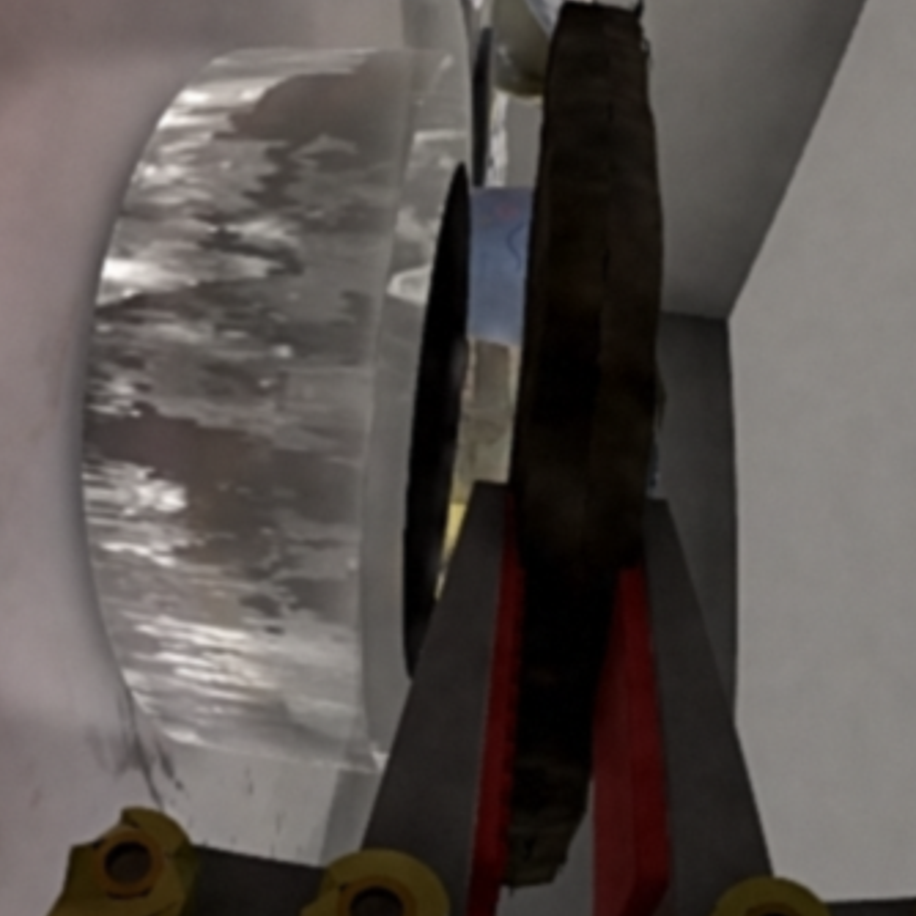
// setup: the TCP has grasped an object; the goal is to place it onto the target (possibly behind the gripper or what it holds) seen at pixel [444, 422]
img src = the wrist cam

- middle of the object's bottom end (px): (507, 456)
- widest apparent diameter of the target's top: 521 px
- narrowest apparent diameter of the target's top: 45 px
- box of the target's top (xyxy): [404, 162, 471, 681]
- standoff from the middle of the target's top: 17 mm
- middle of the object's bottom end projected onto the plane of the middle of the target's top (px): (436, 448)

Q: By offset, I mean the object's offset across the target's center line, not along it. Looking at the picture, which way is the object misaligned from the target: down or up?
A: Down

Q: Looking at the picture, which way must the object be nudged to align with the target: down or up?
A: Up

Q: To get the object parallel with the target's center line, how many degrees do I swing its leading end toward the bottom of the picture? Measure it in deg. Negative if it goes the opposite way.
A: 0
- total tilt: 0 deg
